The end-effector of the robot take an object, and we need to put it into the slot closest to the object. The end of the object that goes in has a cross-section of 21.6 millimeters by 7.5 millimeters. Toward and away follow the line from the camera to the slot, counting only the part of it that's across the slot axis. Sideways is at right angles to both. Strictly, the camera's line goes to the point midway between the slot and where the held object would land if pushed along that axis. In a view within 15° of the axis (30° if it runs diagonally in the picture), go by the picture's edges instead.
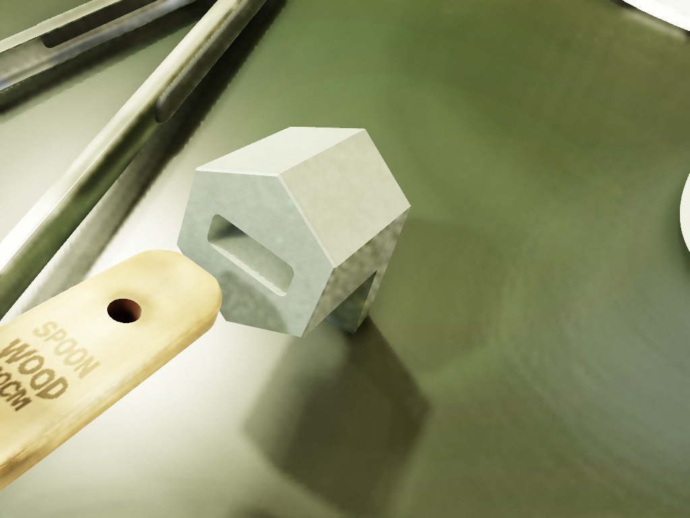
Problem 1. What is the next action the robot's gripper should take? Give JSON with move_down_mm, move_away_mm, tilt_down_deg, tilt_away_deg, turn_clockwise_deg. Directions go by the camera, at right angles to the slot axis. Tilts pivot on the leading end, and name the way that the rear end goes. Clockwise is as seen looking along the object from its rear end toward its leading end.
{"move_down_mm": 2.3, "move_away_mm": -3.4, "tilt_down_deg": 0, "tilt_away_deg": 0, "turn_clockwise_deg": 0}
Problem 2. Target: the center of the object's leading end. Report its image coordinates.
(198, 275)
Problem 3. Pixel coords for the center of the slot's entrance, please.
(249, 255)
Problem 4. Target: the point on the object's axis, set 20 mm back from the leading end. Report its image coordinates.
(128, 320)
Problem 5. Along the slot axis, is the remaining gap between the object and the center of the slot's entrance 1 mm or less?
no
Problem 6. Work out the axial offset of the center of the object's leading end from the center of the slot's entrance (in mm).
12.7 mm
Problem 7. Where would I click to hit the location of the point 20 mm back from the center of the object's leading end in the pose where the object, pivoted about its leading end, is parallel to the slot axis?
(127, 319)
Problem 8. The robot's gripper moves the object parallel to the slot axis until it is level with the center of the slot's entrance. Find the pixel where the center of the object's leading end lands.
(234, 252)
